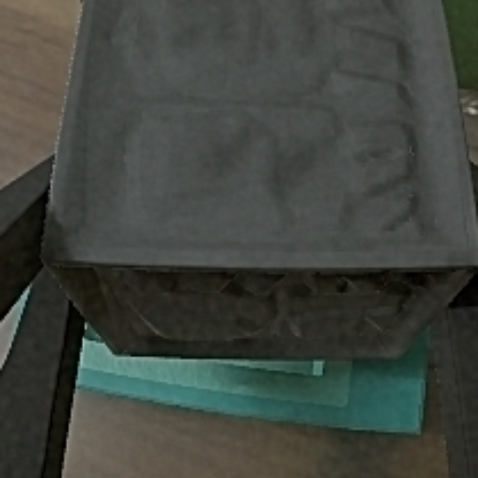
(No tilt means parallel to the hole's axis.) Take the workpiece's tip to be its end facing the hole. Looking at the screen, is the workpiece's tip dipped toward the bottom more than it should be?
Yes
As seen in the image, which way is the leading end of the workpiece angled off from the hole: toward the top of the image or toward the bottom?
bottom
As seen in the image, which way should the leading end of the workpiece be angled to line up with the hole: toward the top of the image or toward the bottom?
top
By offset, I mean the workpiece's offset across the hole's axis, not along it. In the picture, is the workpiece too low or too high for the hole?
It's too low in the picture.
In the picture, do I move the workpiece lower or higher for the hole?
Move it higher in the picture.
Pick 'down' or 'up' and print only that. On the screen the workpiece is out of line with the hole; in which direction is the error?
down
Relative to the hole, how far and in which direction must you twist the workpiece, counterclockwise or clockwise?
Twist it 7° clockwise.
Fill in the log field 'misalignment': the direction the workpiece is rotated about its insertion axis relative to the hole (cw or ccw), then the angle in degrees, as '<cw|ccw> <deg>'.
ccw 7
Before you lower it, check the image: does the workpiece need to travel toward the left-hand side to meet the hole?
Yes
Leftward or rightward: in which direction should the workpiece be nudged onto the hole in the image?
Leftward
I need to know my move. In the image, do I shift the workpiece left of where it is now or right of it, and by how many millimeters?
Left of it, 8 mm
